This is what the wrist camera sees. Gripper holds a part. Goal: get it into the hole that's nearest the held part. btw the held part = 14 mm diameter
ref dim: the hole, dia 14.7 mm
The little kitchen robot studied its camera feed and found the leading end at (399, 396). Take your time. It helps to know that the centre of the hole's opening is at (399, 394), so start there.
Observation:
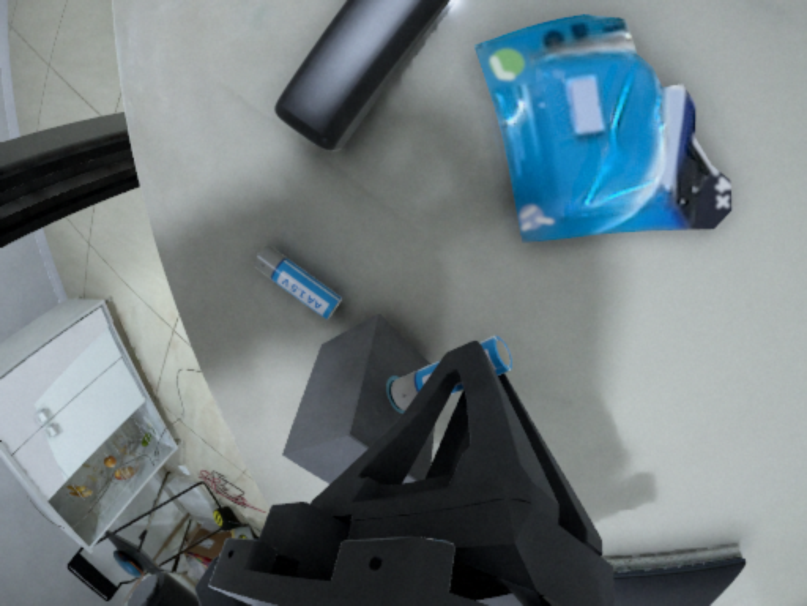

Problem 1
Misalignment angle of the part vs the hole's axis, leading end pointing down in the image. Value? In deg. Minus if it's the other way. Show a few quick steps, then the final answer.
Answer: Leading end at (399, 396)
50 mm back along its center line: (503, 352)
If it were straight, that would be at (505, 353)
The difference has a component of 1.2 px up in the image
At about 2.73 px/mm, that's 1.2 / 2.73 = 0.4 mm
Its back end leans asin(0.4 / 50) = 0° that way
Answer: 0
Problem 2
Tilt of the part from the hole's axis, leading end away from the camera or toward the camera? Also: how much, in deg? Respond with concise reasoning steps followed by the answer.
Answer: If it were straight, the part would be seen about 56° from end-on
It's seen about 54° from end-on
Its back end leans 56 - 54 = 2° toward the camera, so its leading end points away from the camera
Answer: away, 2 degrees
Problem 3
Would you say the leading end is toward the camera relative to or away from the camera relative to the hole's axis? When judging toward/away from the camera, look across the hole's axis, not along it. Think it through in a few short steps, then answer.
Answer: Leading end at (399, 396), hole at (399, 394)
Gap along the axis ≈ 6.1 mm
Pushed straight in, it lands at (388, 400)
Its miss has a component of 12.3 px toward the camera
Scale that way ≈ 1.31 px/mm
Offset = 12.3 / 1.31 = 9.4 mm
Answer: toward
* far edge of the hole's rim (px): (407, 391)
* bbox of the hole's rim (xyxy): [388, 379, 409, 410]
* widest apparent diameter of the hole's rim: 32 px
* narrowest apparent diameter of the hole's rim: 18 px
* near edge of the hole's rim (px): (390, 398)
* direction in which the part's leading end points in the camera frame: [-0.76, 0.42, 0.49]
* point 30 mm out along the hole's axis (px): (455, 372)
